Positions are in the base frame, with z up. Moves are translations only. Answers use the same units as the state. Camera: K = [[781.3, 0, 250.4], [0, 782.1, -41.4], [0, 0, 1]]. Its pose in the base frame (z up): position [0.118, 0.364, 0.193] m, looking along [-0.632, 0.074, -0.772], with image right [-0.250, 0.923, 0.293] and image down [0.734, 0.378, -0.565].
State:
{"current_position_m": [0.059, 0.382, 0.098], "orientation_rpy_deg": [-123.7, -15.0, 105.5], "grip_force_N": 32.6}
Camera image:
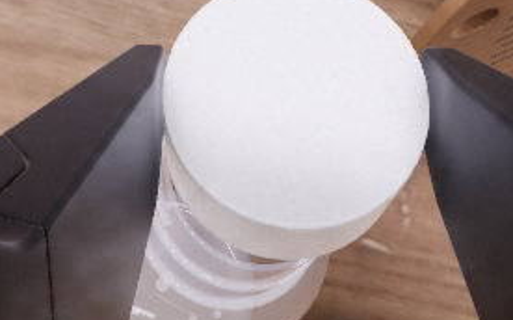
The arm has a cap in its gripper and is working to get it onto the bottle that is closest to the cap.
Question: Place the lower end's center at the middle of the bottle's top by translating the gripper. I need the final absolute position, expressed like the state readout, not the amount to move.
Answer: [0.062, 0.381, 0.089]

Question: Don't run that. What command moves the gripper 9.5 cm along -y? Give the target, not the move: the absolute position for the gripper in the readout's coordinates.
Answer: [0.059, 0.287, 0.098]
